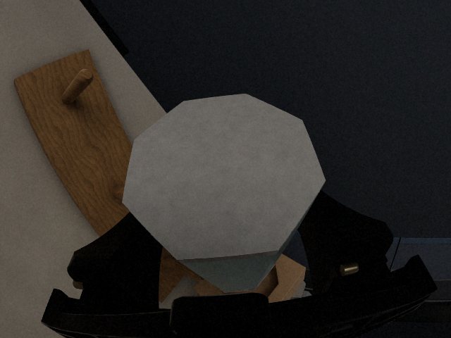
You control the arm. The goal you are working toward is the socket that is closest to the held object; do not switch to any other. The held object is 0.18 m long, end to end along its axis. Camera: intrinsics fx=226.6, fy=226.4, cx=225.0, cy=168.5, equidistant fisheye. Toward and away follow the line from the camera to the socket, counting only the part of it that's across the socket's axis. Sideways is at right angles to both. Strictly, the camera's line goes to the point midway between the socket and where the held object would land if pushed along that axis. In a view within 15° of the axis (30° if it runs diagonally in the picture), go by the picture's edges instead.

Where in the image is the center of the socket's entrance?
[248, 277]
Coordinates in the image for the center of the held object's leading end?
[236, 256]
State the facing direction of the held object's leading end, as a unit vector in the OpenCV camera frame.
[0.08, 0.56, 0.82]
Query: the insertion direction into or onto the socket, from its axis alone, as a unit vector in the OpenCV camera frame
[0.26, 0.69, 0.67]
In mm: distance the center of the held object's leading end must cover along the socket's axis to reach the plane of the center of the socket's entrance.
Unclear from this far: roughly 74 to 107 mm. A closer look would settle it.
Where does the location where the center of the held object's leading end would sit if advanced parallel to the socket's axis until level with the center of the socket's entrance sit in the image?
[249, 277]
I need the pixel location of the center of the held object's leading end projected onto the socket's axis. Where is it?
[236, 256]
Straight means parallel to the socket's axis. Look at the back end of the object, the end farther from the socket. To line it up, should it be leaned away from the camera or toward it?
Away
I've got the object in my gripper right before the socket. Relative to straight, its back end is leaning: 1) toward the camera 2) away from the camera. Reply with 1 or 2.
1
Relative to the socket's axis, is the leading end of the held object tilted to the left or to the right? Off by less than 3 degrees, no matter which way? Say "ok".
Left
